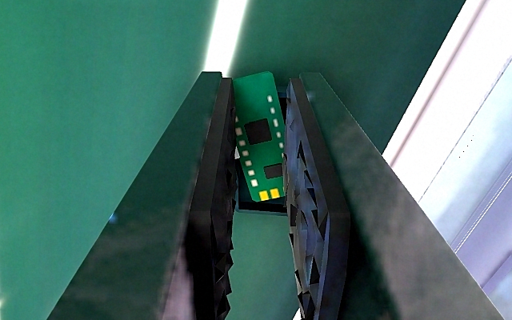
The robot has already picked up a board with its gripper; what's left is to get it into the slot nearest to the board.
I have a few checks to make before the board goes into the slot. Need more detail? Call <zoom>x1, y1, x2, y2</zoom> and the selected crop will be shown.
<zoom>80, 0, 390, 310</zoom>
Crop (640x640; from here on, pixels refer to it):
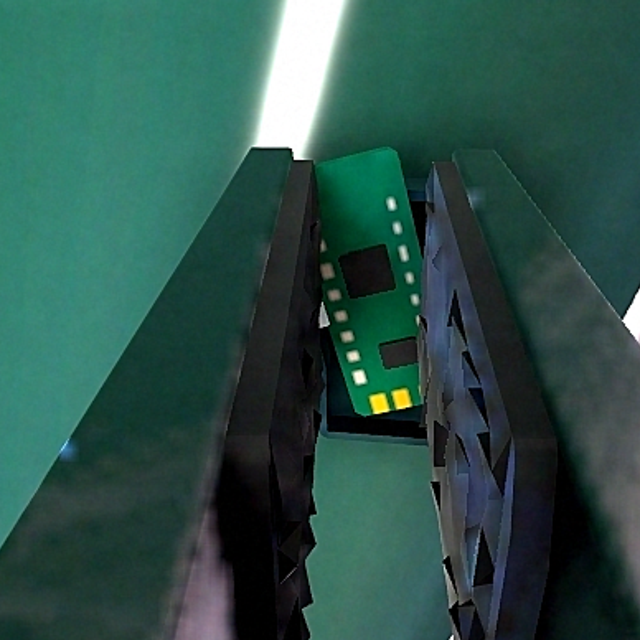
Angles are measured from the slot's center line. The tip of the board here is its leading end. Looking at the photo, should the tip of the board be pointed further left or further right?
It should be pointed further right.
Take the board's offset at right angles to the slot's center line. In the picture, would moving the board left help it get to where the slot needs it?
No
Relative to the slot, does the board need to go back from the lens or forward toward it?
Back from the lens, 7.8 mm.
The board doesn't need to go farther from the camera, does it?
Yes, it does.
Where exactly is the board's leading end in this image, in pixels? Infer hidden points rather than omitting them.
[374, 290]
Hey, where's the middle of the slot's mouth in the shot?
[381, 327]
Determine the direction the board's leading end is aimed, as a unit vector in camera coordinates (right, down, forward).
[-0.01, -0.50, 0.86]
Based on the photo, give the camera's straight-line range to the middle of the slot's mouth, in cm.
8.9 cm
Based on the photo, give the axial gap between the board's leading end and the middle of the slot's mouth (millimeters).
6.5
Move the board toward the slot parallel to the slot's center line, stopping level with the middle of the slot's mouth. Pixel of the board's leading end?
[381, 263]
